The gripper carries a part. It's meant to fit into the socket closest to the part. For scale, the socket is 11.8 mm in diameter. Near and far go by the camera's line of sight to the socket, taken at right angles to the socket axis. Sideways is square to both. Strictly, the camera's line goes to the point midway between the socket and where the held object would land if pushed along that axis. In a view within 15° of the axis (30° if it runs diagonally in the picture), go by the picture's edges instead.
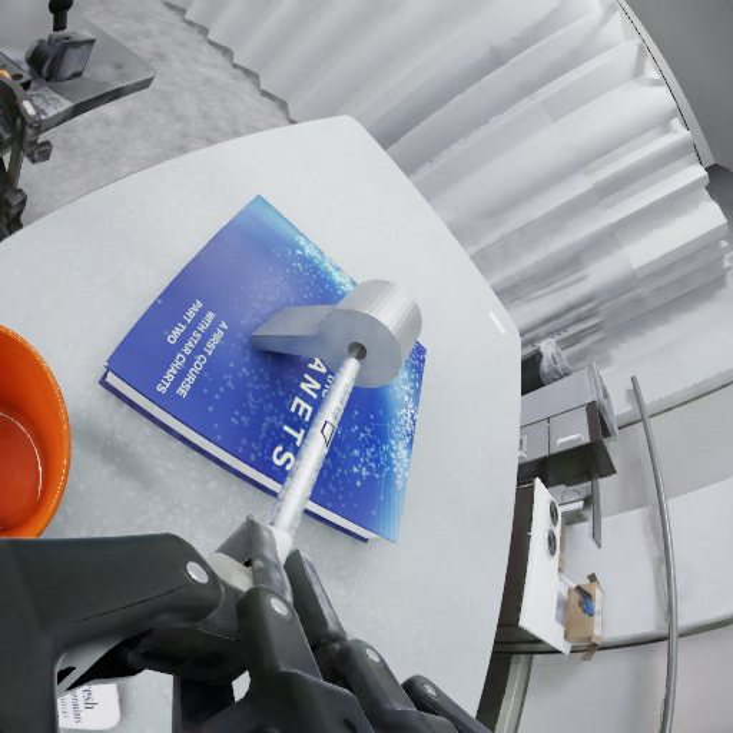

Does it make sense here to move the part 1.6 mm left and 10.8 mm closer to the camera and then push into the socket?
No. That move goes the wrong way. Swing the part's back end 7° left and 8° farther from the camera, pivoting on its leading end. Shift the part 1.6 mm left and 10.8 mm farther from the camera. Then push it straight in.
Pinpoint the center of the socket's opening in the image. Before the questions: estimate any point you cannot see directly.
(357, 350)
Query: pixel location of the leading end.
(350, 364)
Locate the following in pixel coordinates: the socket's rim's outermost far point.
(352, 357)
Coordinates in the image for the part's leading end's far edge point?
(346, 371)
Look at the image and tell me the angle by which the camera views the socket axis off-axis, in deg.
41°
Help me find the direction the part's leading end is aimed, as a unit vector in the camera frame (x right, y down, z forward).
[0.20, -0.54, 0.82]
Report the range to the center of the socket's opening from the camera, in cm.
21.1 cm
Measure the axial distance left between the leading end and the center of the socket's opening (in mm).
23.9 mm
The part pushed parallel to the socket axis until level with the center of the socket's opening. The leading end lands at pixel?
(368, 340)
